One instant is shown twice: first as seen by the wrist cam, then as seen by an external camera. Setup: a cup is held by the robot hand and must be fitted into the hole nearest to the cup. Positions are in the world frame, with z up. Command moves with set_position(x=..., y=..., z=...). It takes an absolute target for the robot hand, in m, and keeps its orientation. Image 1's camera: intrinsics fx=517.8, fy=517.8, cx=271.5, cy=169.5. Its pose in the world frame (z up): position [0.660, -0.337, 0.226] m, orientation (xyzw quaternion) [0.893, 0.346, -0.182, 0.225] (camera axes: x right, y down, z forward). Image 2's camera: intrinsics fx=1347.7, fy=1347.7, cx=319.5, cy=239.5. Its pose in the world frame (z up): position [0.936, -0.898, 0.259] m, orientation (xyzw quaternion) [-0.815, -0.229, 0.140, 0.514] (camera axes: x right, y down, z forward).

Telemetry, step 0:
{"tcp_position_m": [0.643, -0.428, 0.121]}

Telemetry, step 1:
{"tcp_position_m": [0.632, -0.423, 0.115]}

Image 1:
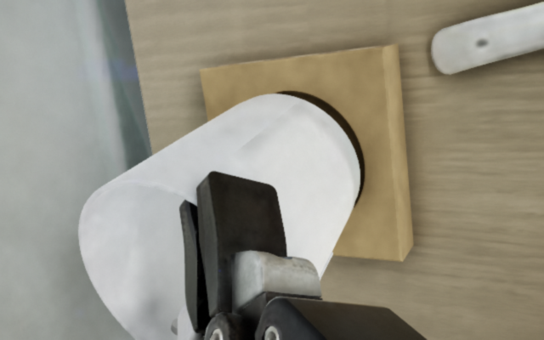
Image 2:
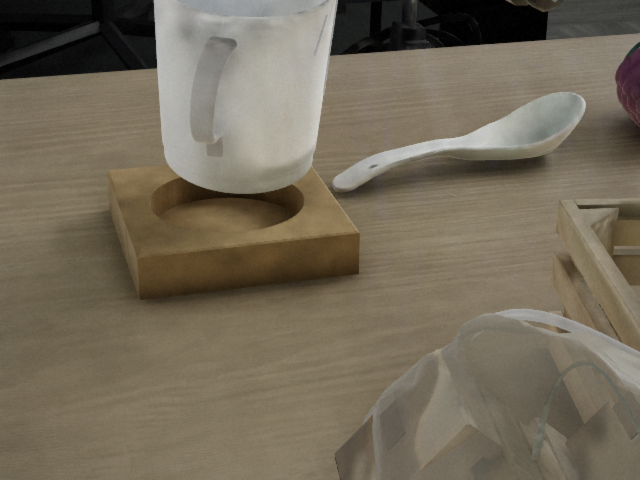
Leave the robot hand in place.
set_position(x=0.632, y=-0.423, z=0.115)
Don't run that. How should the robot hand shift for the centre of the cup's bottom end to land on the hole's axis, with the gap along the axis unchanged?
set_position(x=0.631, y=-0.431, z=0.115)
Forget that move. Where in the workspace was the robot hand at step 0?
[0.643, -0.428, 0.121]
